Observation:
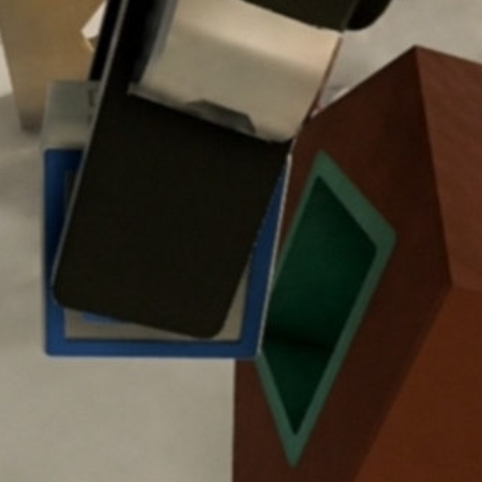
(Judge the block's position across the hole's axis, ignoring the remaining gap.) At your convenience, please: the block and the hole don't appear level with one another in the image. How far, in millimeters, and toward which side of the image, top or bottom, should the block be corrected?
Toward the bottom, 9.9 mm

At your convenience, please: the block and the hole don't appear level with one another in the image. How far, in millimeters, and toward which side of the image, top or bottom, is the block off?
Toward the top, 9.9 mm

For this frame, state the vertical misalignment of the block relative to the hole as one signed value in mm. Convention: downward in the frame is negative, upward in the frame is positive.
+9.9 mm

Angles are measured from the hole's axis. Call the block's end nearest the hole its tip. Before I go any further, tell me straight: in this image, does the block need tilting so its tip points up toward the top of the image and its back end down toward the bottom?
No

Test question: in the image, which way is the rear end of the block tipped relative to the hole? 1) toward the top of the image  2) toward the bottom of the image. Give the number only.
2

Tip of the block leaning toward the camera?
Yes

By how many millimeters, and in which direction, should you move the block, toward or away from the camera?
3.0 mm away from the camera

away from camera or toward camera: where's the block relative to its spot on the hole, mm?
toward camera, 3.0 mm
